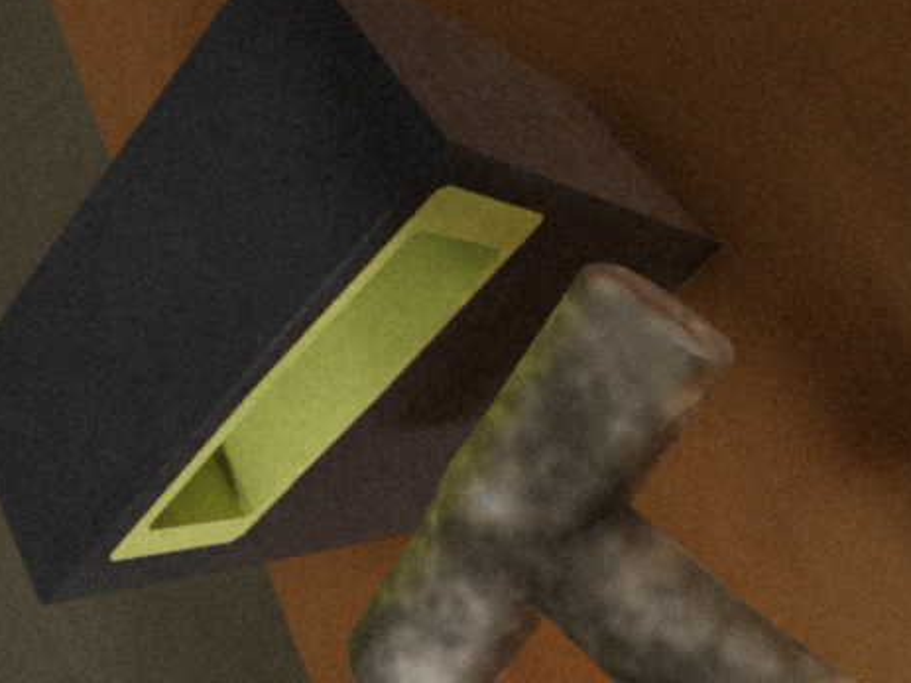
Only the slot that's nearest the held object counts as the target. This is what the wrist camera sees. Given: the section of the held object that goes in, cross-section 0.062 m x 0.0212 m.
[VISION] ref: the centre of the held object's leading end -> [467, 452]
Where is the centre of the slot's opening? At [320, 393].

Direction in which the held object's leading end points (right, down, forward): [-0.71, -0.58, 0.40]
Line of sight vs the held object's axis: 72°
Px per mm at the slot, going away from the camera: 2.9
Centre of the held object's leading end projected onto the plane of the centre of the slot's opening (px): [385, 330]
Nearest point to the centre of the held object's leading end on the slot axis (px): [395, 516]

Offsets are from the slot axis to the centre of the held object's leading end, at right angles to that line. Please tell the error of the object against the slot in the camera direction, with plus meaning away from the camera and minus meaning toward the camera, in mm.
-6.2 mm

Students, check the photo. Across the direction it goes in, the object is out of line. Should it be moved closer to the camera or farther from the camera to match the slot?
Farther

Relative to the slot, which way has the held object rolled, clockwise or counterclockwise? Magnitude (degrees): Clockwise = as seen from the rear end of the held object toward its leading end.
0°

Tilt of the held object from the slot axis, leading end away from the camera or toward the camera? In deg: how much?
2° away

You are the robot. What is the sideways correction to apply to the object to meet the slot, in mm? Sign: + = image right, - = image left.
-12.5 mm

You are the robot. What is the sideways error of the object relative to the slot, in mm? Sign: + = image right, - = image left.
+12.5 mm

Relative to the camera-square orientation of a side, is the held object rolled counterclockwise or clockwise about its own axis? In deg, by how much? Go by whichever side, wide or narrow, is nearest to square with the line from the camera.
24° counterclockwise
